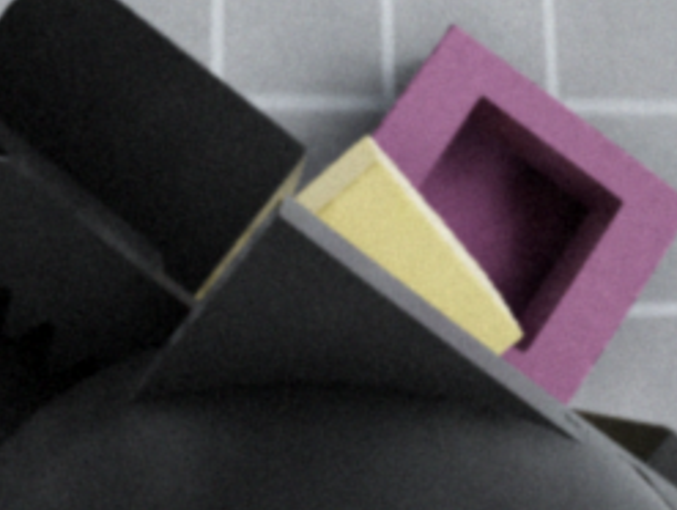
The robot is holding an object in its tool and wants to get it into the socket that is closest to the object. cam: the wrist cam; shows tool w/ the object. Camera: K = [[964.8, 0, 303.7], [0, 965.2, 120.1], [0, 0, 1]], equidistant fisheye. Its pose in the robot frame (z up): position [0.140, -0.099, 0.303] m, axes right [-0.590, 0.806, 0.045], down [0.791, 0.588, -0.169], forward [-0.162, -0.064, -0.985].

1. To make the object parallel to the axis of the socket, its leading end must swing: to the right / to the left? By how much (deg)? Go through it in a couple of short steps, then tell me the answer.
Leading end at x=355, y=267
10 mm back along its center line: x=356, y=283
If it were straight, that would be at x=360, y=266
The difference has a component of 4.2 px to the left
At about 5.87 px/mm, that's 4.2 / 5.87 = 0.7 mm
Its rear end leans asin(0.7 / 10) = 4° that way, so its leading end points to the right
Answer: 4° left
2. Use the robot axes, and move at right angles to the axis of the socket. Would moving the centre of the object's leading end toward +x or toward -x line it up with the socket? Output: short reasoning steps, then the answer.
Move to the right ≈ 30.1 mm, along [-0.59, 0.81, 0.00]
Move toward the bottom of the picture ≈ -8.3 mm, along [0.81, 0.59, 0.00]
x: 30.1 × -0.59 + -8.3 × 0.81 = -24.5 mm
Answer: -x
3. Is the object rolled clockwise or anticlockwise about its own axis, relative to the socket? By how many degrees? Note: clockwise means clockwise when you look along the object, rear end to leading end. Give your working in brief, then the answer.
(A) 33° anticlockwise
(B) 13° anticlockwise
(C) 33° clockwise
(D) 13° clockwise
Across its leading end, its midline runs from x=281, y=326 to x=430, y=206
Matched to the socket, that would run from x=298, y=340 to x=414, y=191
So it's rolled about 13° clockwise
Answer: D
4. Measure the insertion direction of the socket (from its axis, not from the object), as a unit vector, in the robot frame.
[0.00, 0.00, -1.00]
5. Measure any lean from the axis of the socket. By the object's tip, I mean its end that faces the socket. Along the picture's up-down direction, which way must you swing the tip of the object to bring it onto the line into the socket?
Downward
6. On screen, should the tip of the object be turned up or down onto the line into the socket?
down
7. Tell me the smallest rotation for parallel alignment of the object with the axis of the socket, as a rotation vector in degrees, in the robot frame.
[6, -16, 0]
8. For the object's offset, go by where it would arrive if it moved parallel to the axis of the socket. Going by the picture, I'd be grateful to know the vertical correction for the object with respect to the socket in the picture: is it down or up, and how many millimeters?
Up, 8.3 mm
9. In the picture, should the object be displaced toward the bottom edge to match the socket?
No
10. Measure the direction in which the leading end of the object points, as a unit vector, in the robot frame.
[-0.27, -0.11, -0.96]
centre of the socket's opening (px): x=504, y=224
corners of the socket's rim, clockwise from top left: x=481, y=94, x=625, y=201, x=524, y=355, x=374, y=246
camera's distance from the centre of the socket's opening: 18.9 cm
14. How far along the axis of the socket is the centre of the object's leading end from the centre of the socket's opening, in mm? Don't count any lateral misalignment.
Hard to tell from nearly end-on: probably 0 to 13 mm. A look from the side would help.
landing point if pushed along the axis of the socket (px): x=350, y=268
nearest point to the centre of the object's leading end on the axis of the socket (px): x=516, y=220
